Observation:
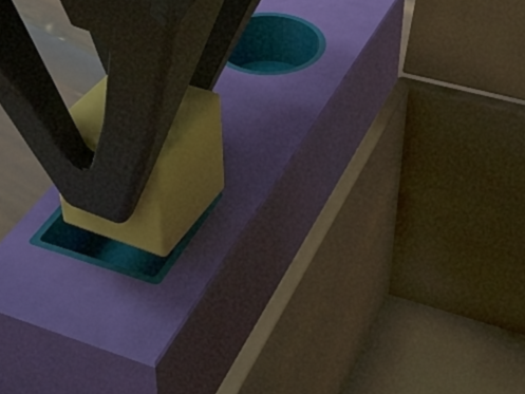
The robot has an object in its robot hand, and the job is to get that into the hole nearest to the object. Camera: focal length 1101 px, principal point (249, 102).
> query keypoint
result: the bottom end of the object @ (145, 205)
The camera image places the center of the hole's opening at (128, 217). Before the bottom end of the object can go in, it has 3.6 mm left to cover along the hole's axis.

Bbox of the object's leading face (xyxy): [62, 156, 225, 259]
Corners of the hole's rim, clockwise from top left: (104, 164), (214, 195), (154, 277), (38, 239)
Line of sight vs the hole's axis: 49°
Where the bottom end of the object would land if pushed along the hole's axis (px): (146, 217)
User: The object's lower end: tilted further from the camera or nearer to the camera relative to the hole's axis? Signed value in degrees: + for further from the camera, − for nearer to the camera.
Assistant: -1
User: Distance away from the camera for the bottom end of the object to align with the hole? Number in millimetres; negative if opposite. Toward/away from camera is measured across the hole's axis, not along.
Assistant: 0.6
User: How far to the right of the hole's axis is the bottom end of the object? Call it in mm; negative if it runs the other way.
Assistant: 4.0
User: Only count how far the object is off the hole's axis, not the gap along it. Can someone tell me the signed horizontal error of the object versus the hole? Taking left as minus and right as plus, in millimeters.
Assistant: +4.0 mm
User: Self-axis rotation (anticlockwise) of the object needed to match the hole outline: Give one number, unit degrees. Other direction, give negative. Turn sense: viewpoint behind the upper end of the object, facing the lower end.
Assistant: 4
